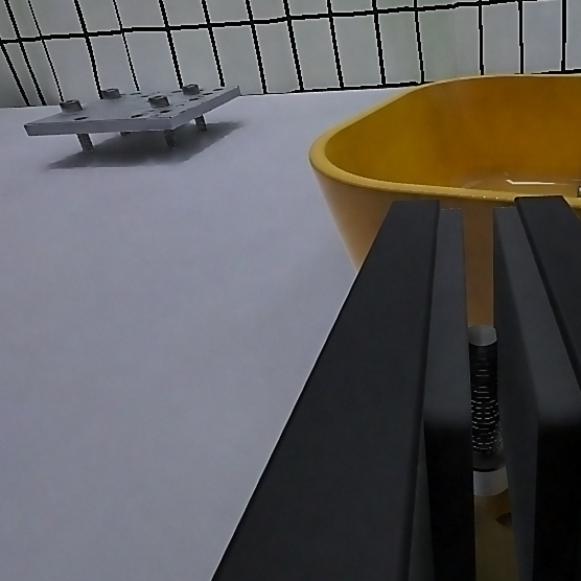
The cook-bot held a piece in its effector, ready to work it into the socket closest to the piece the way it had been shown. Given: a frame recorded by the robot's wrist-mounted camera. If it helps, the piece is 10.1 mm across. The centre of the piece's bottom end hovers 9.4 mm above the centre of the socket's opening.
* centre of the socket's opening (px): (517, 492)
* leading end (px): (483, 468)
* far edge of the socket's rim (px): (516, 460)
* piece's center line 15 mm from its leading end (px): (482, 395)
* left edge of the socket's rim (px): (482, 491)
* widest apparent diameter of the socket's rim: 74 px
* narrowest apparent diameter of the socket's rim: 67 px
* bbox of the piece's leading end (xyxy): [451, 441, 515, 499]
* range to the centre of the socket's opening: 9.4 cm
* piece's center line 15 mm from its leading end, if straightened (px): (480, 401)
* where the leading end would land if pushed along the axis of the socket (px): (484, 505)

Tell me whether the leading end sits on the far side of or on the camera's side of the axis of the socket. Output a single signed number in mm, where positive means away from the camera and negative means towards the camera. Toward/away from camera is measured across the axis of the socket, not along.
-2.4

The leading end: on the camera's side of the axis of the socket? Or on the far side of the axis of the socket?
camera's side

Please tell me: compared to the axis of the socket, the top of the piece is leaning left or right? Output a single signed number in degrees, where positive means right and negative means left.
1

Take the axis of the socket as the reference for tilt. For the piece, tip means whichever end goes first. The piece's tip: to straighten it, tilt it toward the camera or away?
Away, by 4°.
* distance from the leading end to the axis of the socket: 6.1 mm
